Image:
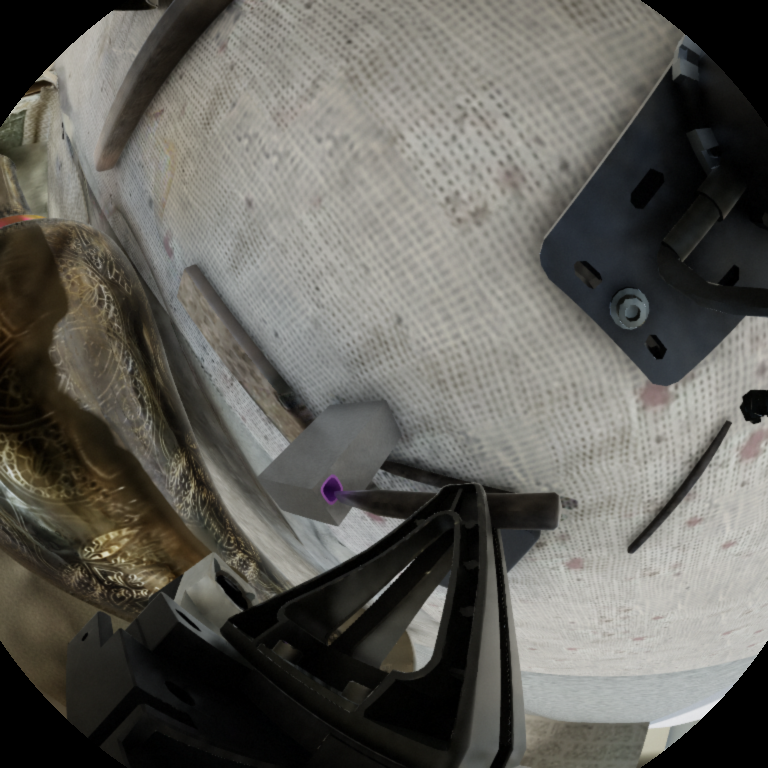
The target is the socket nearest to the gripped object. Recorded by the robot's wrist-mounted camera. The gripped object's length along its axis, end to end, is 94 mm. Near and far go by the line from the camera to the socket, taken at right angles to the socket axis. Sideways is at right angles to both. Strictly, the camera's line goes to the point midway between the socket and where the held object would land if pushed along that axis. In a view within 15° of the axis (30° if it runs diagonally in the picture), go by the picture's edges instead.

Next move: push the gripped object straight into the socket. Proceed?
Not yet. Tilt the gripped object's rear end 9° to the far side, pivoting on its leading end. Move the gripped object 3 mm toward the top of the picture and 2 mm to the near side. Then slide it straight in.
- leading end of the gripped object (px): [338, 497]
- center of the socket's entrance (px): [332, 489]
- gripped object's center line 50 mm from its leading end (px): [427, 507]
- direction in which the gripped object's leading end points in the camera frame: [-0.70, 0.18, 0.69]
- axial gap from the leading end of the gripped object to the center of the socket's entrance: 3 mm
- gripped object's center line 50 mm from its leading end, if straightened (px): [439, 511]
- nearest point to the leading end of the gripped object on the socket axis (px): [336, 490]
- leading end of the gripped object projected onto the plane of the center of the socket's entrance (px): [334, 496]
